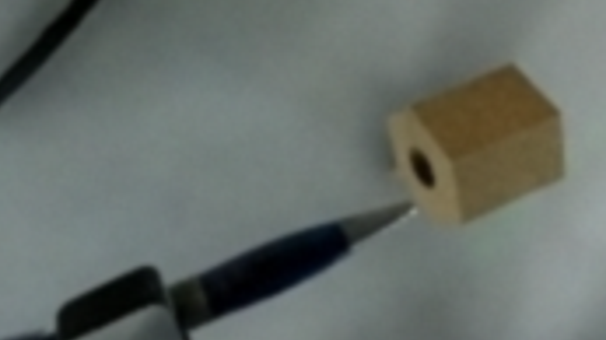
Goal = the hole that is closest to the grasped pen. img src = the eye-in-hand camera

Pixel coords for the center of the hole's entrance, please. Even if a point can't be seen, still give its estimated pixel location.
[421, 167]

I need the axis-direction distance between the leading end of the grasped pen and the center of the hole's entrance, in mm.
7 mm

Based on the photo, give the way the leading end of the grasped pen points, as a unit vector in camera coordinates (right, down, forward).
[0.92, -0.34, 0.20]

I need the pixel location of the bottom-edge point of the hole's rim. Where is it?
[431, 188]

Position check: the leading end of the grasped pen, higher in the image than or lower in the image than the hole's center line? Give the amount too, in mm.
lower, 8 mm

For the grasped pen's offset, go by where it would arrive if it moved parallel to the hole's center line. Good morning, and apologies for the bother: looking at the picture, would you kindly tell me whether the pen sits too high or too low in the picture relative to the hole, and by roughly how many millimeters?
Too low, by 8 mm

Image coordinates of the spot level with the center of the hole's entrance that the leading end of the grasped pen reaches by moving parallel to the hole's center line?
[439, 194]

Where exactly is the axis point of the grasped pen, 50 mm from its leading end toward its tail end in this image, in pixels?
[212, 291]

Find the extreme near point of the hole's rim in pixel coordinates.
[429, 163]

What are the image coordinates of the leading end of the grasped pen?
[413, 206]

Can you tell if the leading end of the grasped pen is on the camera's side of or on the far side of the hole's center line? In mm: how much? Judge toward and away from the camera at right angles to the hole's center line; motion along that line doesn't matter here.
Hard to tell from this view: probably between 10 mm to the camera's side and 0 mm. A closer look or another angle would help.

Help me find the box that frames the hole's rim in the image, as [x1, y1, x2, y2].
[409, 146, 434, 189]
